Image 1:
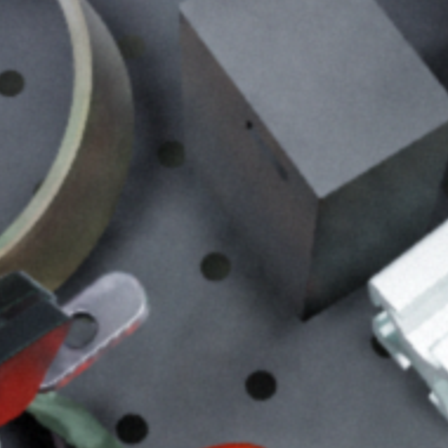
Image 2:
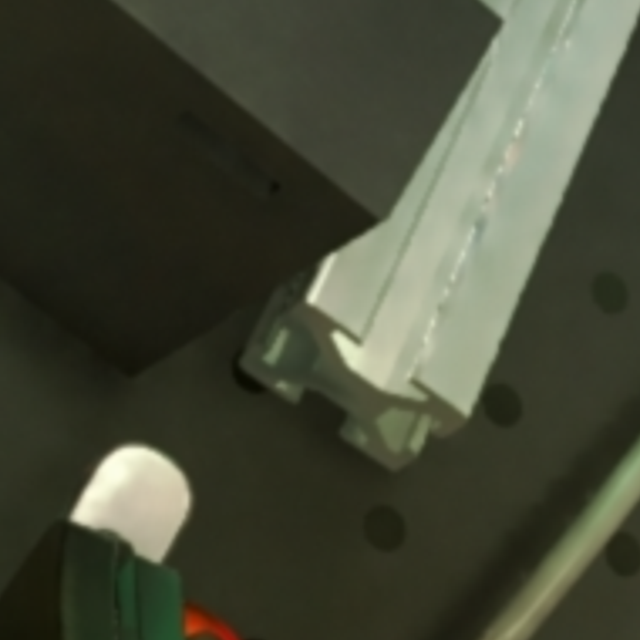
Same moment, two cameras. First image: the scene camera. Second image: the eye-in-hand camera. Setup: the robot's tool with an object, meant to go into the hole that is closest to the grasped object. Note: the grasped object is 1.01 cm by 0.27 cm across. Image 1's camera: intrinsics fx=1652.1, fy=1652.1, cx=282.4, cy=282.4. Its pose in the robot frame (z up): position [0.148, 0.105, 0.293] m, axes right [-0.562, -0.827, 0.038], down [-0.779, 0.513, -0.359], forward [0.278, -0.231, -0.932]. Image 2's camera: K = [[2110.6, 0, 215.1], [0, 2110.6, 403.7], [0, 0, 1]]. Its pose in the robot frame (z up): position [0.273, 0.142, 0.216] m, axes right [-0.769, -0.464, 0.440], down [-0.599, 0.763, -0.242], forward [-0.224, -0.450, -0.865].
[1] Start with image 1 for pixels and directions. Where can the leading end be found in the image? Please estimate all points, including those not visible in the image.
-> [140, 285]
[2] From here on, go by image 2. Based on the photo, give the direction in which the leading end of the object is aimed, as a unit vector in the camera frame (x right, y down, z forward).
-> [0.47, -0.83, 0.30]
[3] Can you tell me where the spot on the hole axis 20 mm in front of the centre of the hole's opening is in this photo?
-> [123, 311]
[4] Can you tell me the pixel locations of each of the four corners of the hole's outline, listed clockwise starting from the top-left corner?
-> [167, 125], [187, 108], [282, 186], [261, 201]
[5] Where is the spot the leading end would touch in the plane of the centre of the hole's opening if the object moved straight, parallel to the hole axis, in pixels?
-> [312, 209]
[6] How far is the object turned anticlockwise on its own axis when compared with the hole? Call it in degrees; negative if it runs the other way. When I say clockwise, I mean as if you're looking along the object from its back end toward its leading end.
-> 4.9
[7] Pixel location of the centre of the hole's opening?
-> [224, 155]
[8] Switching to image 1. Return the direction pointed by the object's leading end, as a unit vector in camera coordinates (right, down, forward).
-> [0.78, -0.61, 0.11]
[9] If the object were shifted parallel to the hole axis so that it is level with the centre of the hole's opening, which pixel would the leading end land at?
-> [299, 188]
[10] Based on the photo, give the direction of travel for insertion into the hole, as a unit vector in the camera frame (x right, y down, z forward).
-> [0.83, -0.51, 0.23]
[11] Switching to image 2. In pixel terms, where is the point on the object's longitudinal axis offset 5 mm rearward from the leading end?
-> [134, 501]
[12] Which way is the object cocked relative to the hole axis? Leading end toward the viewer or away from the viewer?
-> Toward
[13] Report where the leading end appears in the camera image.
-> [161, 454]
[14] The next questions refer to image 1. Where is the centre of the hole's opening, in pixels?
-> [266, 150]
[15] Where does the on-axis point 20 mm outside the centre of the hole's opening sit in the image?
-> [163, 212]
